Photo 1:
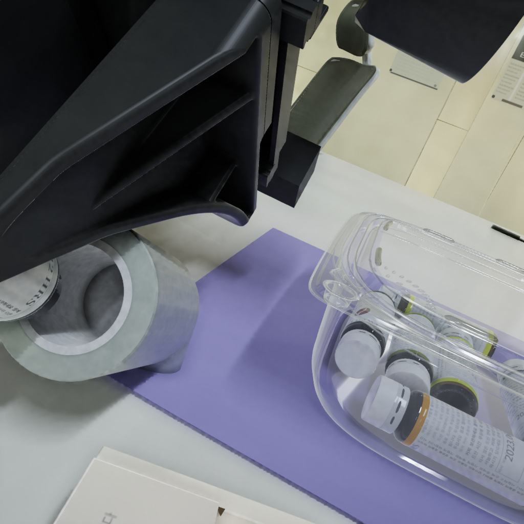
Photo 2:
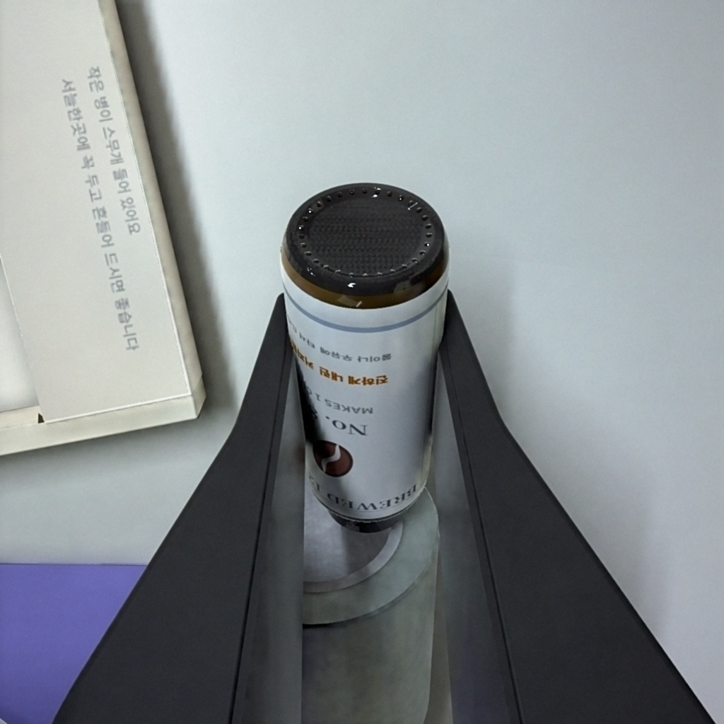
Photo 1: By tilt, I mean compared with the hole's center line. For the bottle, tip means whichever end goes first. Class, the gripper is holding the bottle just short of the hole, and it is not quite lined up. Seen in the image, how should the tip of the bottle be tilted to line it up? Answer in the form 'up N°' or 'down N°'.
up 13°

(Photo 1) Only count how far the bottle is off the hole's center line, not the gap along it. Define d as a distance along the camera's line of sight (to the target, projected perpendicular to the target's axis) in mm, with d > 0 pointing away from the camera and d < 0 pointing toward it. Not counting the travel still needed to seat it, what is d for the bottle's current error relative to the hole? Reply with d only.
10.8

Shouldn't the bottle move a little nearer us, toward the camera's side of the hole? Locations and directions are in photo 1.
Yes

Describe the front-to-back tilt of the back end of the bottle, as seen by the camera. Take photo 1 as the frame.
Leaning toward the camera

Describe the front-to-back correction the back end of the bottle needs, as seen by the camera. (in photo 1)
Leaning away from the camera
